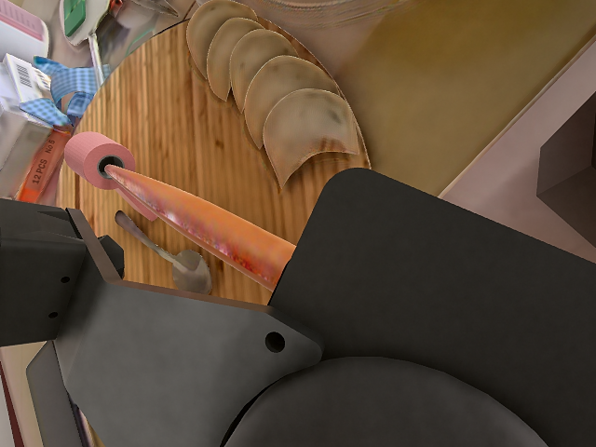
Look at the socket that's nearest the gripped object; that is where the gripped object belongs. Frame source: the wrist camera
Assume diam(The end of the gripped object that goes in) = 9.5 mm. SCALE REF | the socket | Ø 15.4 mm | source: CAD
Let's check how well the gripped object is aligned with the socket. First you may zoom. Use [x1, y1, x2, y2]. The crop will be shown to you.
[70, 120, 170, 220]
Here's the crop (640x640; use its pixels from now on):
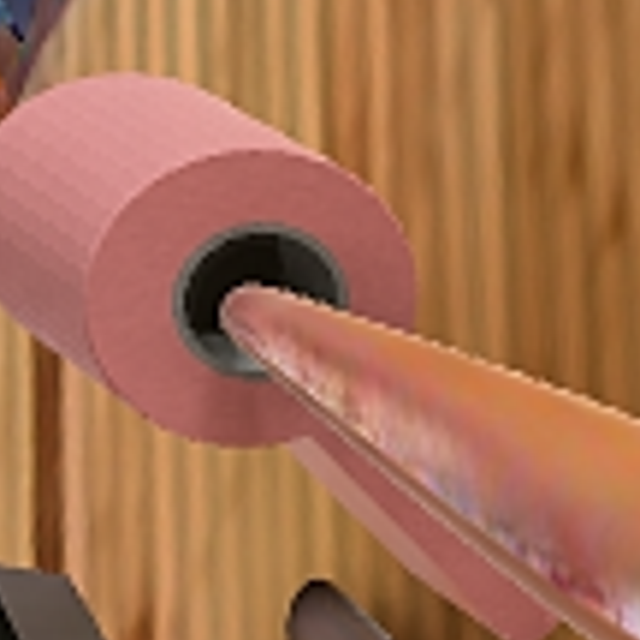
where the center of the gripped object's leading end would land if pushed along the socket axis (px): [224, 296]
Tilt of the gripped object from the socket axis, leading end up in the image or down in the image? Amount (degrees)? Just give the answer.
up, 6.5°
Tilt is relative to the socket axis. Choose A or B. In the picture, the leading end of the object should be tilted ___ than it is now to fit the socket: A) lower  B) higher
A
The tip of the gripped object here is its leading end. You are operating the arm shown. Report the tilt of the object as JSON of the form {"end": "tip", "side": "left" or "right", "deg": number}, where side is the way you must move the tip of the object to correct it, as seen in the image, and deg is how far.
{"end": "tip", "side": "right", "deg": 6.0}
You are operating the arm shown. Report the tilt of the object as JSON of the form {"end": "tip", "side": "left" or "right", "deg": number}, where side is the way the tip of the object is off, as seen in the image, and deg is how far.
{"end": "tip", "side": "left", "deg": 6.0}
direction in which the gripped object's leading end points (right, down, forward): [-0.85, -0.43, 0.30]
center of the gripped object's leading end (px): [239, 306]
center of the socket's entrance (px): [263, 302]
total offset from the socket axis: 3.9 mm
